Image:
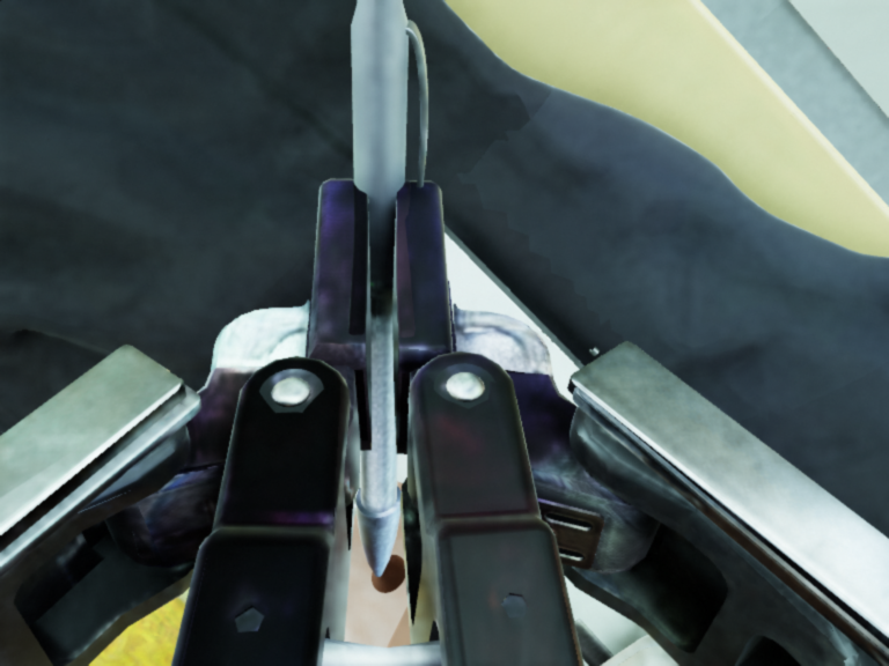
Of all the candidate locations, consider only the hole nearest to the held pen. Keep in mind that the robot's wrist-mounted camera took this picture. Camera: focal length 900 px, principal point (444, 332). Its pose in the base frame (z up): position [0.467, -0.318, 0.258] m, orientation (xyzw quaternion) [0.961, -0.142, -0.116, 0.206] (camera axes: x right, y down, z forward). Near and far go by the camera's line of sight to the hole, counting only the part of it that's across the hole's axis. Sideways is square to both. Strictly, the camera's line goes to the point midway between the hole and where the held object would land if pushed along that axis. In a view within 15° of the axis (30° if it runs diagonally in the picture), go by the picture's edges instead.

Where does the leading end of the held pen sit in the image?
(378, 573)

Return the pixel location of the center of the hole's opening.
(388, 573)

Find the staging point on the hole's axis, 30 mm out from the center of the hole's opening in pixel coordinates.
(330, 523)

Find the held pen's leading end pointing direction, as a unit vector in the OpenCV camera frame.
[-0.05, 0.72, 0.69]

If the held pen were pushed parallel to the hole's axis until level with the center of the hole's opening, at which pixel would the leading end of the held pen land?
(381, 576)

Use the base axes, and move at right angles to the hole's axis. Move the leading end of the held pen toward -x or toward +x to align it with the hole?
+x

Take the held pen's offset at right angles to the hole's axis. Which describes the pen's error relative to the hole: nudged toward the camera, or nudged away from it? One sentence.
It's nudged away from the camera.

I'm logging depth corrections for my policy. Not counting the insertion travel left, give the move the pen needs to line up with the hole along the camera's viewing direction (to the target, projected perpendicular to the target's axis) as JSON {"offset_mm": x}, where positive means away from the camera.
{"offset_mm": -1.1}

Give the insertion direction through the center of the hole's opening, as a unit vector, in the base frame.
[0.00, -0.87, -0.49]

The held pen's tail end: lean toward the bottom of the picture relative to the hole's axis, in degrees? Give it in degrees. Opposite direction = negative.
-23.5

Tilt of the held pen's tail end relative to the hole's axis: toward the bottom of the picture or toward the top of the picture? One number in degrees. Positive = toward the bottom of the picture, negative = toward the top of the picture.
-23.5

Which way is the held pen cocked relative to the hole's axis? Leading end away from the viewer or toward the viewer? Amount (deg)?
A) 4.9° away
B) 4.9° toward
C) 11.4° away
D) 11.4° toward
C

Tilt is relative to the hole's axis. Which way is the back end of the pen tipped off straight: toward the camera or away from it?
The back end is tipped toward the camera.

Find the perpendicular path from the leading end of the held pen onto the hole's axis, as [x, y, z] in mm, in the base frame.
[1.9, 0.2, -0.3]
